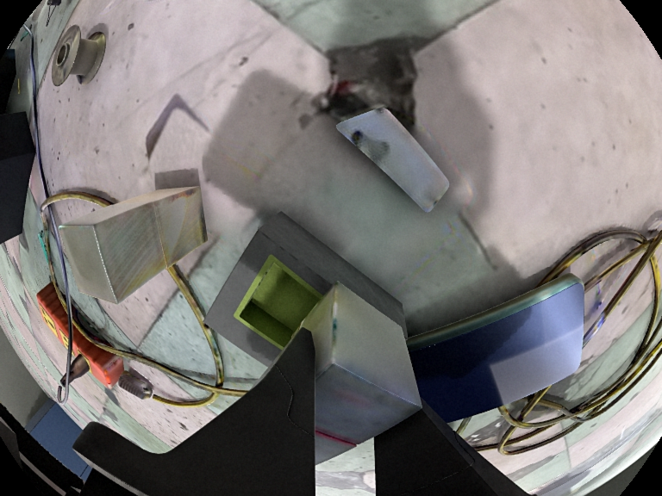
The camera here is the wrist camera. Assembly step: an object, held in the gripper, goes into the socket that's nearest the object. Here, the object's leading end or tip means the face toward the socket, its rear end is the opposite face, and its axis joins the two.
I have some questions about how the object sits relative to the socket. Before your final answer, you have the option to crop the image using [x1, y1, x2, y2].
[150, 96, 550, 496]
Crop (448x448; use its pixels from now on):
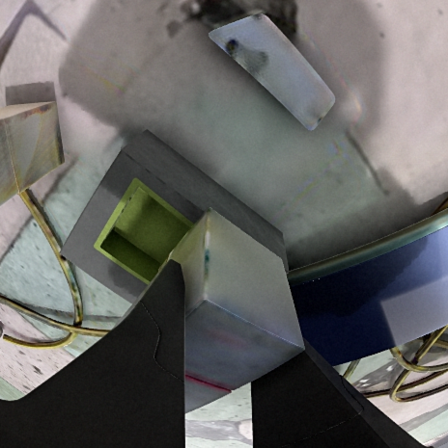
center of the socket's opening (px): (156, 248)
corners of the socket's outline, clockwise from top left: (137, 186), (225, 249), (172, 296), (96, 244)
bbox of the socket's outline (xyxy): [96, 186, 225, 296]
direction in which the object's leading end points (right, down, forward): [0.04, -0.38, 0.92]
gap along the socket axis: 7.4 mm
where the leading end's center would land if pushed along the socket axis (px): (222, 250)
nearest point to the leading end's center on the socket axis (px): (151, 258)
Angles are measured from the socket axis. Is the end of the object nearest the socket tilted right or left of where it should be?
left
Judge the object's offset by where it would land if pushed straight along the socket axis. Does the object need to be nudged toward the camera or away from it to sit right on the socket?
Away from it
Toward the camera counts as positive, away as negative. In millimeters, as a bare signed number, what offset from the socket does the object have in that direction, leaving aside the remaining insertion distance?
8.2
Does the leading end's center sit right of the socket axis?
yes
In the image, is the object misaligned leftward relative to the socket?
No
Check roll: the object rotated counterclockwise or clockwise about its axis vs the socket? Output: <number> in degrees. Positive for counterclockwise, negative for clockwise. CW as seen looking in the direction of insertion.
0
